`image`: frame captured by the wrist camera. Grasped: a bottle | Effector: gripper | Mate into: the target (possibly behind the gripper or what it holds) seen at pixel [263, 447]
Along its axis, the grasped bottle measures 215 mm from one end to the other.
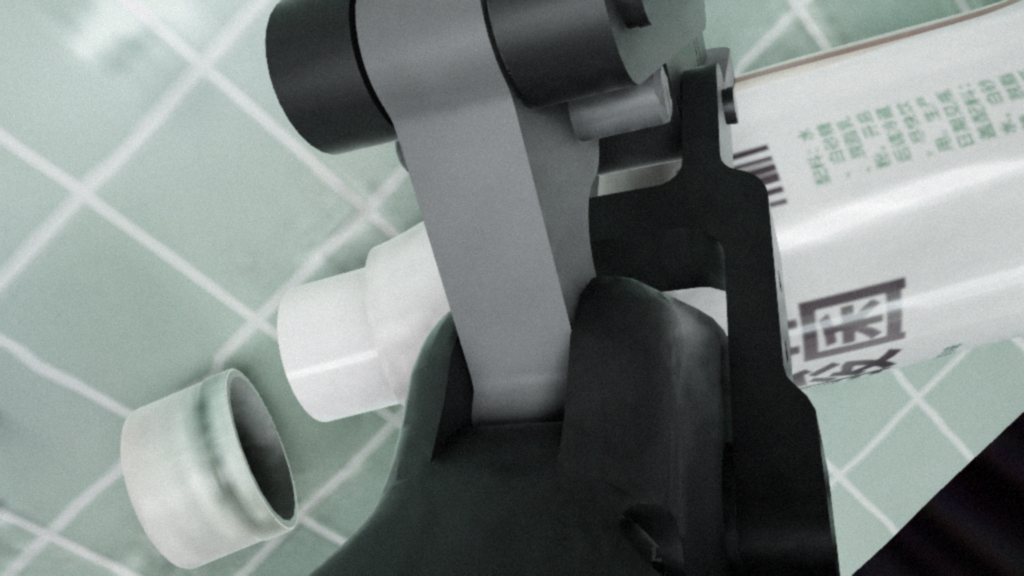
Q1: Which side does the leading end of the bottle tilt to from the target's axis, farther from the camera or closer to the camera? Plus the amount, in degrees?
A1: Farther, 16 deg
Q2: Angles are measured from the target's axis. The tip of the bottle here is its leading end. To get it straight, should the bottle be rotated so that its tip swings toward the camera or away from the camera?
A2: Toward the camera
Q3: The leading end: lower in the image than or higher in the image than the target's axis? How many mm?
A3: Higher, 15 mm
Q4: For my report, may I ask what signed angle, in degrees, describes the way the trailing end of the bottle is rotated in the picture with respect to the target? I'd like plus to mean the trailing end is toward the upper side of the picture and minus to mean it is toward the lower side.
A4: -7°
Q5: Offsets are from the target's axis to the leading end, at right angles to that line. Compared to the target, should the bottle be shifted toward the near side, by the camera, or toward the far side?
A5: Toward the far side, 5 mm.
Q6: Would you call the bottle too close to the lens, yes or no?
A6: Yes
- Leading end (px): (312, 353)
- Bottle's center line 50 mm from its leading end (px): (533, 295)
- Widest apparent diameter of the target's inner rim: 154 px
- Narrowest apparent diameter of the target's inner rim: 38 px
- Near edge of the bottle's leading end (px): (281, 359)
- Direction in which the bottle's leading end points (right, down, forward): [-0.96, 0.26, 0.14]
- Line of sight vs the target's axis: 77 deg
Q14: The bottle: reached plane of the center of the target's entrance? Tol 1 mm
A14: No
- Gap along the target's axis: 18 mm
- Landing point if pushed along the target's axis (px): (233, 385)
